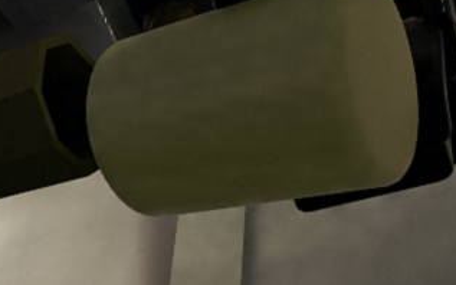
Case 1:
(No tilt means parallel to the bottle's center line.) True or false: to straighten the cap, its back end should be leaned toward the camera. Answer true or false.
false

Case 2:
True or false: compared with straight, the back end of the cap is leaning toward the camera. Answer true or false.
true

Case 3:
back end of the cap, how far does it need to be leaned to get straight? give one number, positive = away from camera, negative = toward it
+11°

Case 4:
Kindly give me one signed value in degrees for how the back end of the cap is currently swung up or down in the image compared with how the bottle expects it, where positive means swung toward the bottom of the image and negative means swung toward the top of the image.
+3°

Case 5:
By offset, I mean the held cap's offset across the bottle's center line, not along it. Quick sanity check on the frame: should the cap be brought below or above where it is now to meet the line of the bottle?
Above

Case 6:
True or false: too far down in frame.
True
